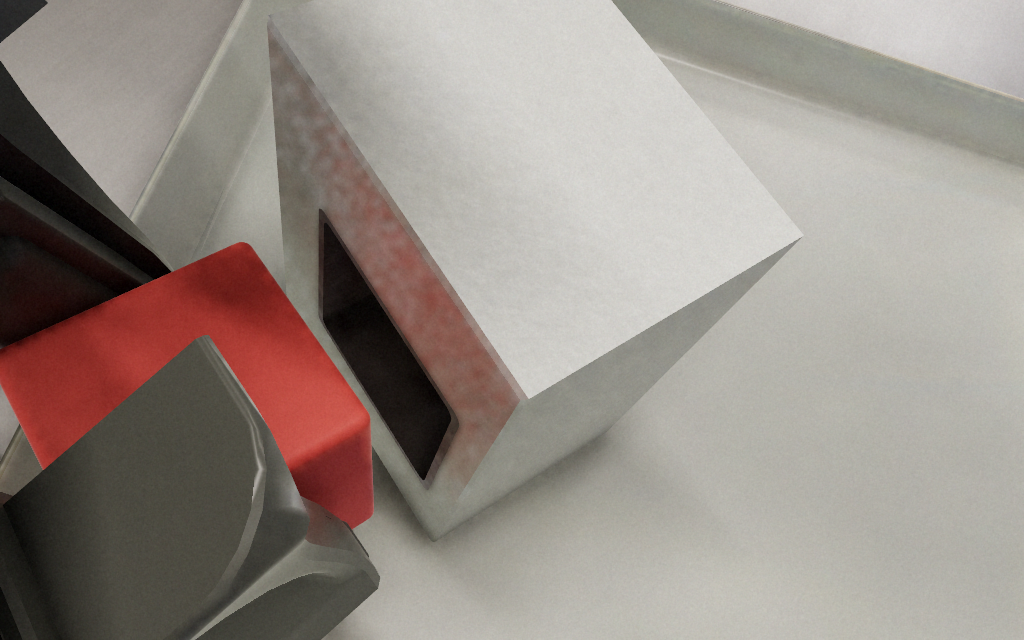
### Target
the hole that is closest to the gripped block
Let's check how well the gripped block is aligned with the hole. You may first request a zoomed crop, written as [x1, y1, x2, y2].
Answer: [100, 20, 720, 640]
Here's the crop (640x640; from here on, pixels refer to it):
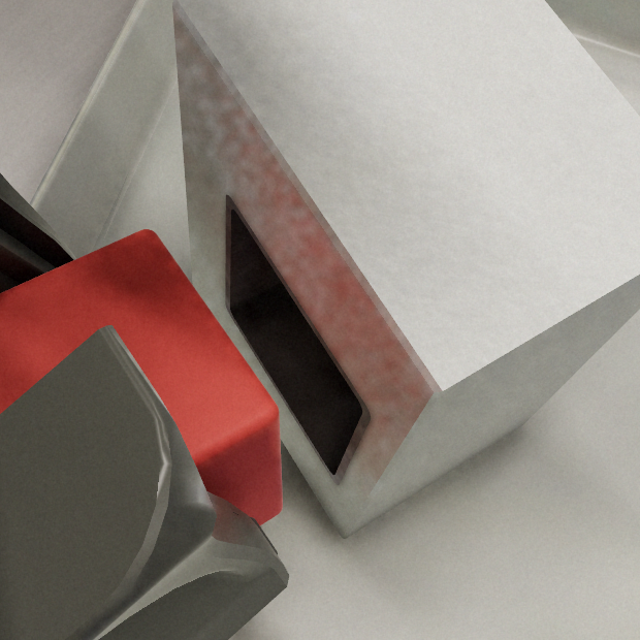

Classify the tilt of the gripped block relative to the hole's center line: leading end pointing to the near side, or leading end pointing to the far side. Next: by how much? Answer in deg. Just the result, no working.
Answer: 1 deg to the far side

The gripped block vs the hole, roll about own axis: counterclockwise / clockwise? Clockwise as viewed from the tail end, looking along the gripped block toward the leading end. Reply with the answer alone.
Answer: Counterclockwise

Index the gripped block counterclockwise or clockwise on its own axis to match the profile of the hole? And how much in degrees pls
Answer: 9 deg clockwise

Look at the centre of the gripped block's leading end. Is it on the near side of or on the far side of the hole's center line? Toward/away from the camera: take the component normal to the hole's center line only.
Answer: Near side

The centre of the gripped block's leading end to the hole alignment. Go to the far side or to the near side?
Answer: Far side
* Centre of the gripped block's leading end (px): (223, 375)
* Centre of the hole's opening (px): (287, 353)
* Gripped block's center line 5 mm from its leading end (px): (193, 391)
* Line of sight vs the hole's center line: 76 deg
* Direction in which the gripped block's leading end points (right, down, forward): [0.80, -0.45, 0.40]
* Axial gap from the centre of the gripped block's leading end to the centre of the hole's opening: 11.3 mm
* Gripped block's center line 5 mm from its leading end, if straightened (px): (193, 391)
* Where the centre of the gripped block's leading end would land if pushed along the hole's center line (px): (287, 342)
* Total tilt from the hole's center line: 1 deg
